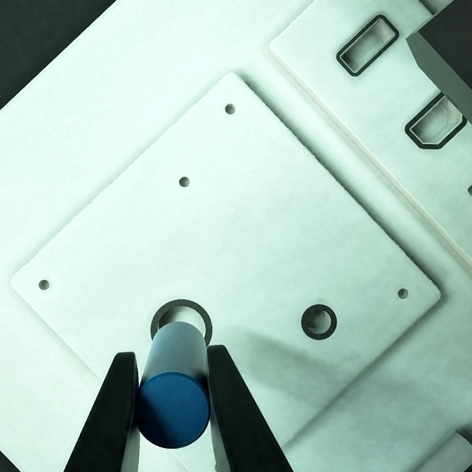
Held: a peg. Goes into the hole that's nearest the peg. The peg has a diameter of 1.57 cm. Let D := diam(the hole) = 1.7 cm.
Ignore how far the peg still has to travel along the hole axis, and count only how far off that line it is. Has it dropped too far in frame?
No

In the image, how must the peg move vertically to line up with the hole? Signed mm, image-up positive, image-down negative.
-4.1 mm
